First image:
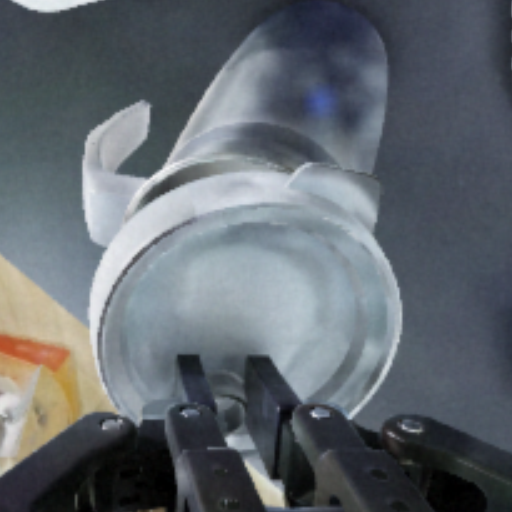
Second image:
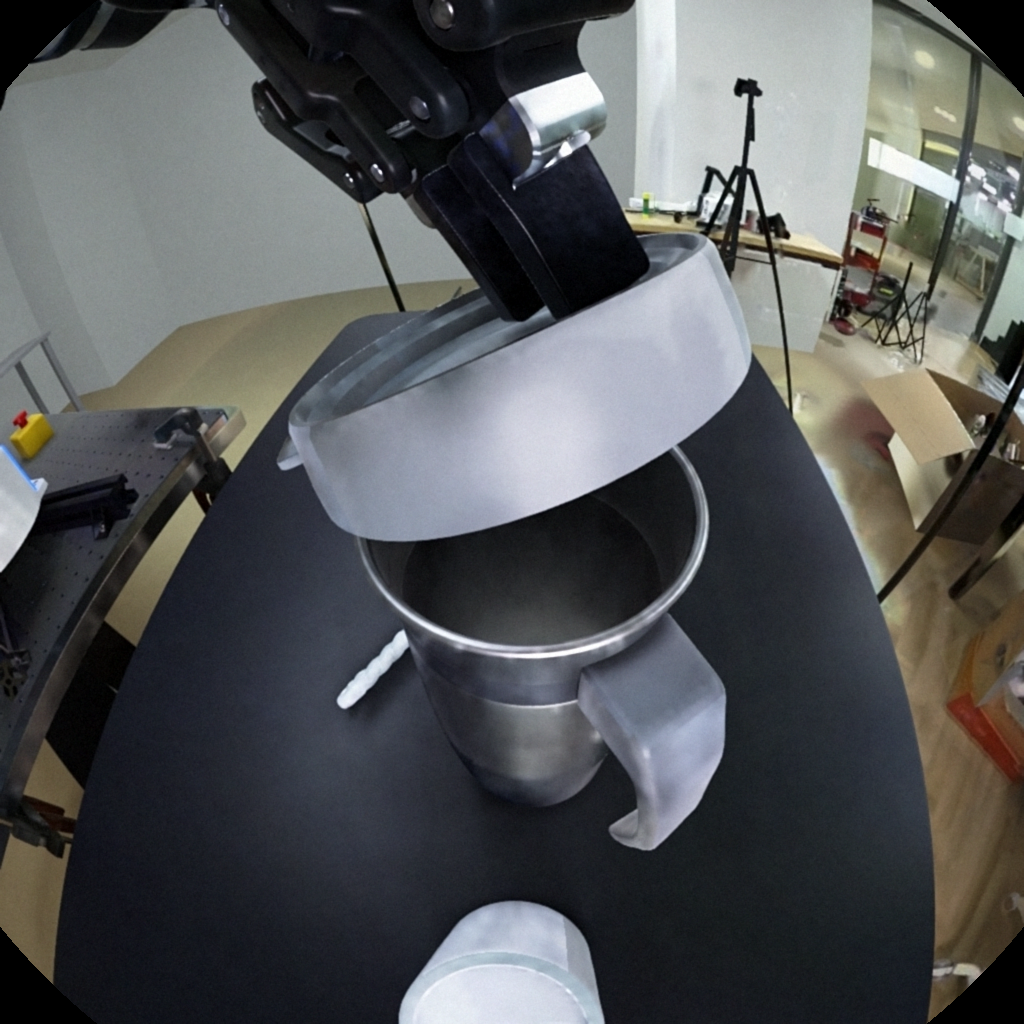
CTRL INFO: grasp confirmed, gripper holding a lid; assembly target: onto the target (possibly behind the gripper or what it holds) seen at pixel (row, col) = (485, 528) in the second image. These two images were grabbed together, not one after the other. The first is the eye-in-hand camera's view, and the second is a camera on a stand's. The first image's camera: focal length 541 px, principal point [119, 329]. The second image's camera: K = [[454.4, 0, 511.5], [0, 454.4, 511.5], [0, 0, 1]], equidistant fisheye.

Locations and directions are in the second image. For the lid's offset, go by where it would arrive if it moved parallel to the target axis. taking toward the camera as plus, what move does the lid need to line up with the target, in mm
+7.8 mm
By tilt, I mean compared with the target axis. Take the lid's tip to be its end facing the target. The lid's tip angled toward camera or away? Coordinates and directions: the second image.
toward
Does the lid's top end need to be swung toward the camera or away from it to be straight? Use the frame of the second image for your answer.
The top end needs to be swung toward the camera.
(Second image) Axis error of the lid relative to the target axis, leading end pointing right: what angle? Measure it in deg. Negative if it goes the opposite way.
20
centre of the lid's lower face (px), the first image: [234, 315]
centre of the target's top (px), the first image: [228, 269]
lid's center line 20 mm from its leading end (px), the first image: [246, 348]
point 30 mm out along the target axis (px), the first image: [206, 320]
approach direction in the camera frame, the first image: [0.36, -0.61, 0.71]
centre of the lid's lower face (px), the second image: [521, 390]
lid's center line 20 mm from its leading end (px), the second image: [482, 304]
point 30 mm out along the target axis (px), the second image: [524, 370]
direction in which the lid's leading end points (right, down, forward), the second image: [0.39, 0.75, 0.53]
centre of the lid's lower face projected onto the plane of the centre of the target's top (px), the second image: [524, 462]
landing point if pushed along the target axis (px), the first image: [246, 281]
